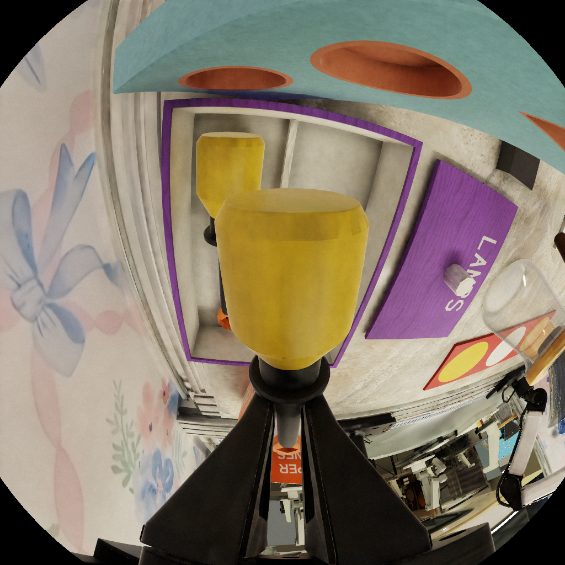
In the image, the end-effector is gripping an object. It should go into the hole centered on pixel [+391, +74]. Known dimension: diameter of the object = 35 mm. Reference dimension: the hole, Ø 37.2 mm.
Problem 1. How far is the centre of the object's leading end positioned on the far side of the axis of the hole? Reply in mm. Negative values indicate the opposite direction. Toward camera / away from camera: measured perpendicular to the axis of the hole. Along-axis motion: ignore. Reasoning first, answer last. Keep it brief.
Leading end at (292, 197), hole at (391, 74)
Gap along the axis ≈ 36.0 mm
Pushed straight in, it lands at (304, 41)
Its miss has a component of 21.7 px towards the camera
Scale that way ≈ 1.35 px/mm
Offset = 21.7 / 1.35 = 16.1 mm
Final answer: -16.1
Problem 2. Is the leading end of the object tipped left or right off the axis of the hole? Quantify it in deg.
left, 5°
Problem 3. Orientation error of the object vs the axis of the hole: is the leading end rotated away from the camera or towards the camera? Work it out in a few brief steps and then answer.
Leading end at (292, 197)
50 mm back along its center line: (289, 354)
If it were straight, that would be at (279, 346)
The difference has a component of 6.2 px towards the camera
At about 2.31 px/mm, that's 6.2 / 2.31 = 2.7 mm
Its rear end leans asin(2.7 / 50) = 3° that way, so its leading end points away from the camera
Final answer: away
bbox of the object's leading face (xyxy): [220, 187, 364, 214]
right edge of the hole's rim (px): (455, 94)
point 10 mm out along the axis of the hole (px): (387, 107)
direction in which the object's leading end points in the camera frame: [-0.01, -0.86, -0.51]
